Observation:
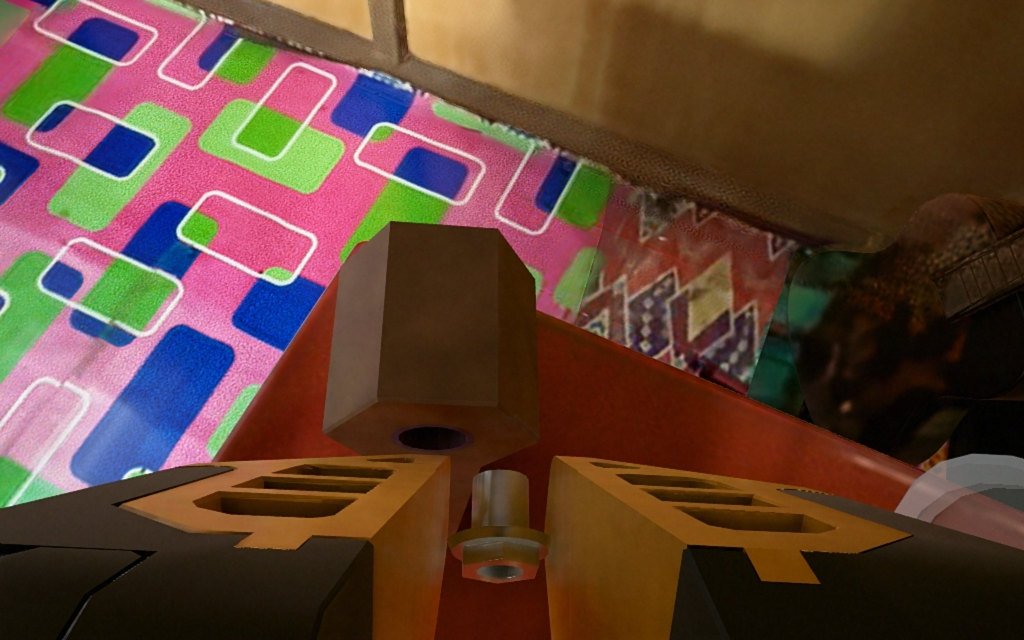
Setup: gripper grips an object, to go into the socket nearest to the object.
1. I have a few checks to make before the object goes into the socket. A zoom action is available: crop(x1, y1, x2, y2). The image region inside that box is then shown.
crop(310, 320, 630, 640)
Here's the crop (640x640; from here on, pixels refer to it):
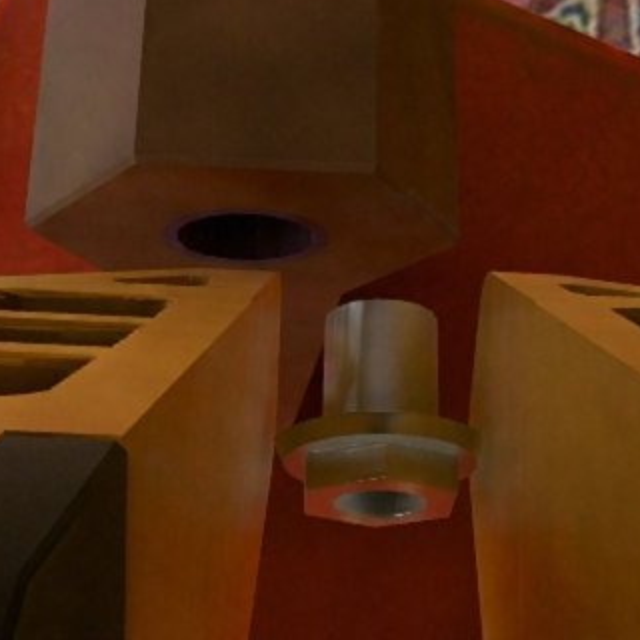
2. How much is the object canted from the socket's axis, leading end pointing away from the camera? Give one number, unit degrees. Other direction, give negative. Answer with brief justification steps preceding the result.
Leading end at (381, 320)
10 mm back along its center line: (380, 460)
If it were straight, that would be at (381, 464)
The difference has a component of 2.9 px towards the camera
At about 3.2 px/mm, that's 2.9 / 3.2 = 0.9 mm
Its tail end leans asin(0.9 / 10) = 5° that way, so its leading end points away from the camera
Final answer: 5
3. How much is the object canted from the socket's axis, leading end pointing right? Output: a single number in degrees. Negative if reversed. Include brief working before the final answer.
Leading end at (381, 320)
10 mm back along its center line: (380, 460)
If it were straight, that would be at (381, 464)
The difference has a component of 1.9 px left
At about 14.67 px/mm, that's 1.9 / 14.67 = 0.1 mm
Its tail end leans asin(0.1 / 10) = 1° that way, so its leading end points right
Final answer: 1
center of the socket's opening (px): (245, 237)
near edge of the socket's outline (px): (243, 213)
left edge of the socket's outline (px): (175, 237)
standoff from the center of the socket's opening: 6.1 mm
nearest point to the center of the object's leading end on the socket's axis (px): (242, 320)
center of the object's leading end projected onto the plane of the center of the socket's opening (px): (380, 238)
